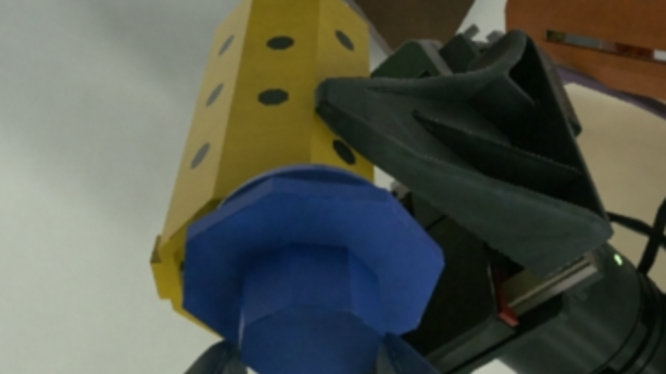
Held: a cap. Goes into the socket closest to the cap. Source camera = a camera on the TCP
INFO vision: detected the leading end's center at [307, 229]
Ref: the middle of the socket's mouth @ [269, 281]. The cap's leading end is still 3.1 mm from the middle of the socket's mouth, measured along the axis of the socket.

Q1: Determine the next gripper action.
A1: Swing the cap's tail end 4 degrees to the left and 5 degrees nearer to the camera, pivoting on its leading end. Shift the cap 0.007 m to the left and 0.018 m further from the camera. Then slide it straight in.
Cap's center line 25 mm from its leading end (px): [309, 331]
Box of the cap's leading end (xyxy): [215, 159, 398, 287]
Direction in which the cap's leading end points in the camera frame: [0.00, -0.75, 0.67]
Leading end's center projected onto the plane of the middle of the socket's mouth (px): [307, 219]
